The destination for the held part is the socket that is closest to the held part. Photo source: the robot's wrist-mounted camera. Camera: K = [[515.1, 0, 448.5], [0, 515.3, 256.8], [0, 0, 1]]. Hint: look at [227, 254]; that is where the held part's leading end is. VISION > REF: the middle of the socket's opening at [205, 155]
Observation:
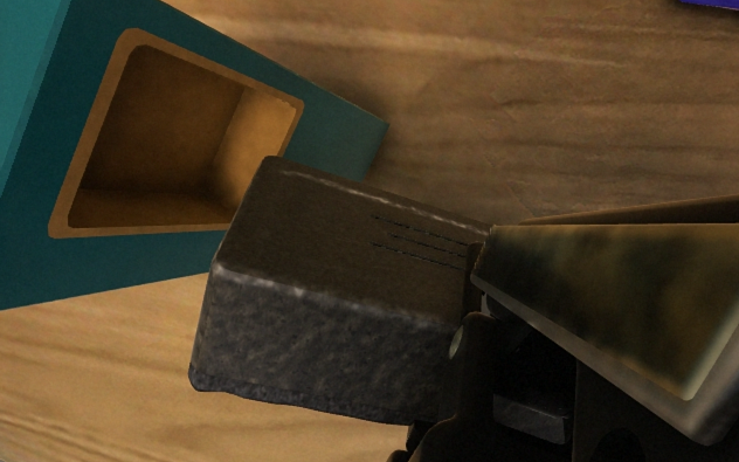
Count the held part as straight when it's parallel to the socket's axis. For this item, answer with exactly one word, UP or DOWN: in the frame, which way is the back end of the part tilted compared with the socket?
UP

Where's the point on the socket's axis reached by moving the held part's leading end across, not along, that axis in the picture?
[266, 190]

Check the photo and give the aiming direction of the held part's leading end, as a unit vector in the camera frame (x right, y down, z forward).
[-0.92, -0.27, -0.30]

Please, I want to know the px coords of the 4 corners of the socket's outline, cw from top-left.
[135, 39], [298, 106], [246, 222], [61, 230]

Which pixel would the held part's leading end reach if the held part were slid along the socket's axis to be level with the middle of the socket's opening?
[167, 217]

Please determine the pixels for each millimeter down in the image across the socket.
4.6

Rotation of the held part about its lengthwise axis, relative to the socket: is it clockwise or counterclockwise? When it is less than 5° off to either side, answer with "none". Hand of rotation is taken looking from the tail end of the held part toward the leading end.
Counterclockwise

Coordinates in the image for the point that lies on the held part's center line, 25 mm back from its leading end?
[342, 284]

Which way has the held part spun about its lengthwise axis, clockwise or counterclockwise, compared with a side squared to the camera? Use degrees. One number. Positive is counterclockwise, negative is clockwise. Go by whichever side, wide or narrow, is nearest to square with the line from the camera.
35

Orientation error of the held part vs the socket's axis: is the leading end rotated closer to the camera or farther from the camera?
Closer

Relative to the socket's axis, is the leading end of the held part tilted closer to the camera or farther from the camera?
Closer

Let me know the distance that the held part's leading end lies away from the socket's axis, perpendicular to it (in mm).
15.8
